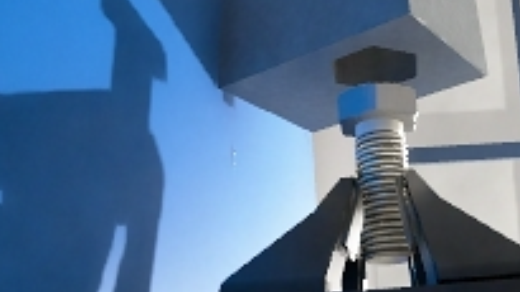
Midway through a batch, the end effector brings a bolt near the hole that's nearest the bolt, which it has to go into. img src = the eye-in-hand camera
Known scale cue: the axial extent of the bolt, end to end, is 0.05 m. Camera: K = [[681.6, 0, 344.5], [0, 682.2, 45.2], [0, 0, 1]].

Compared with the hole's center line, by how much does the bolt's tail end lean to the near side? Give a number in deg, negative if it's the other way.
-1
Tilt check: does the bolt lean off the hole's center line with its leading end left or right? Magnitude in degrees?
0 deg
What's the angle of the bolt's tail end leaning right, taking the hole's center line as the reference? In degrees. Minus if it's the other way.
0
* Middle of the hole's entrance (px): (375, 69)
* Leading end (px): (377, 96)
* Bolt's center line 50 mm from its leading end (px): (388, 260)
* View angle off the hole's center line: 63 deg
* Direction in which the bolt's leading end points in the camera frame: [-0.04, -0.88, 0.47]
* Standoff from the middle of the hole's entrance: 11.0 mm
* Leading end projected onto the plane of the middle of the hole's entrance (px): (374, 65)
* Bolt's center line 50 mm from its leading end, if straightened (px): (389, 259)
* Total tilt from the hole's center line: 2 deg
